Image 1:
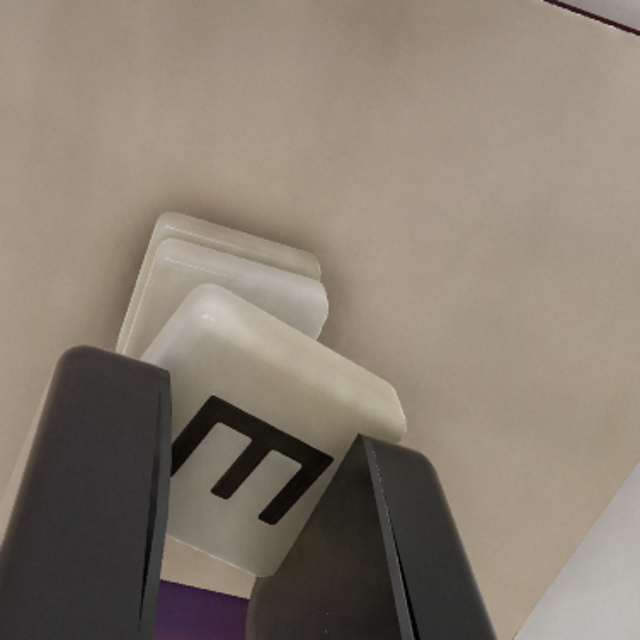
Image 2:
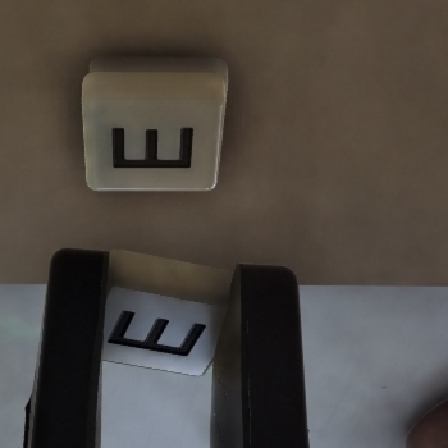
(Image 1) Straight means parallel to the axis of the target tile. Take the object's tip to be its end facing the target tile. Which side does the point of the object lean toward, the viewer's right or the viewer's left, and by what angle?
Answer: The viewer's left, 2°
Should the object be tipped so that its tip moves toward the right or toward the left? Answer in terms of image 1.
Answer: Its tip should move toward the right.
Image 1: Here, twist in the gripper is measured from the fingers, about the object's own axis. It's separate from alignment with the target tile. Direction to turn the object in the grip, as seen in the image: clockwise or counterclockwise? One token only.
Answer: counterclockwise
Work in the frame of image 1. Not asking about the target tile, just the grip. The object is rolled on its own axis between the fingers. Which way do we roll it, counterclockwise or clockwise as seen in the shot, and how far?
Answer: Counterclockwise, 12°
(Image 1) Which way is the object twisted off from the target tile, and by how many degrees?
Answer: Clockwise, 16°
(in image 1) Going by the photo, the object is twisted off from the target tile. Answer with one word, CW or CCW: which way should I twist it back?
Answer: CCW
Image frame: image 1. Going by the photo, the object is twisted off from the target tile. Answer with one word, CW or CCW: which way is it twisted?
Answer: CW
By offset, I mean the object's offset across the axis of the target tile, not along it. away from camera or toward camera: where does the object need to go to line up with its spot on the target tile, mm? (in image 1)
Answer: away from camera, 7.7 mm
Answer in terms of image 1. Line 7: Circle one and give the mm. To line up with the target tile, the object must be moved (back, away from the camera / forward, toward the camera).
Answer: Back, away from the camera, 7.7 mm
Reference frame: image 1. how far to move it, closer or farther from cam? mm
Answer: farther, 7.7 mm
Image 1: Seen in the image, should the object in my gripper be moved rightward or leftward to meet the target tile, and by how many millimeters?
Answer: Leftward, 1.6 mm
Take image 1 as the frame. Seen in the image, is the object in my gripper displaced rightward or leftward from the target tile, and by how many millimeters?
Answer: Rightward, 1.6 mm
